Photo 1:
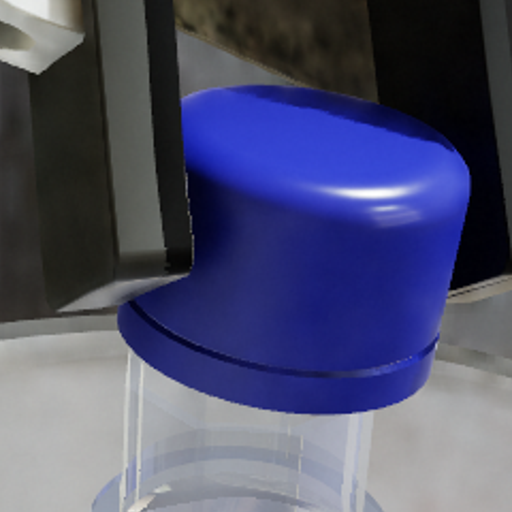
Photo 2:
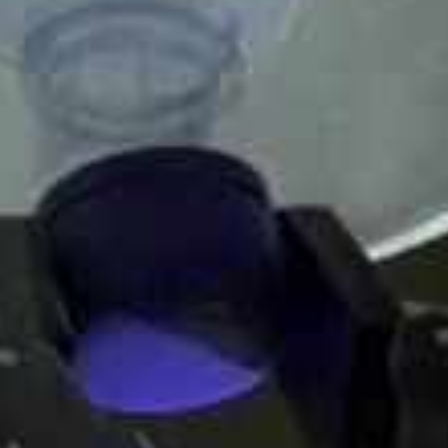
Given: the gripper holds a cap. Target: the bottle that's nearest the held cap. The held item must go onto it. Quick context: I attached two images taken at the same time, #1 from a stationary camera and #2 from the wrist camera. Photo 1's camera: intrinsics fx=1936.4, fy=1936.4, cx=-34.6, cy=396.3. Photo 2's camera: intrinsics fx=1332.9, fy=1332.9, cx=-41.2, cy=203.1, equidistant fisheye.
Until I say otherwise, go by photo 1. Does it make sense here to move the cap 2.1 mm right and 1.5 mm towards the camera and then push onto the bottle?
No. That move goes the wrong way. Swing the cap's tail end 6 degrees left and 3 degrees towards the camera, pivoting on its leading end. Move the cap 2.1 mm left and 1.5 mm towards the camera. Then guide it straight on.
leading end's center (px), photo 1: (273, 336)
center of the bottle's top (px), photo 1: (249, 366)
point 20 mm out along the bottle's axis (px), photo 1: (261, 184)
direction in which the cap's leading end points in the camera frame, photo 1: [-0.10, 0.87, 0.48]
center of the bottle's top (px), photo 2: (131, 199)
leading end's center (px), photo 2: (151, 216)
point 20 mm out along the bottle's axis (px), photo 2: (130, 334)
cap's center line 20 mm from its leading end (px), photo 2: (171, 353)
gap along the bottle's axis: 2.7 mm
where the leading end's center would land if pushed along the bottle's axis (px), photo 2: (151, 198)
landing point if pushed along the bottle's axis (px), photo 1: (271, 359)
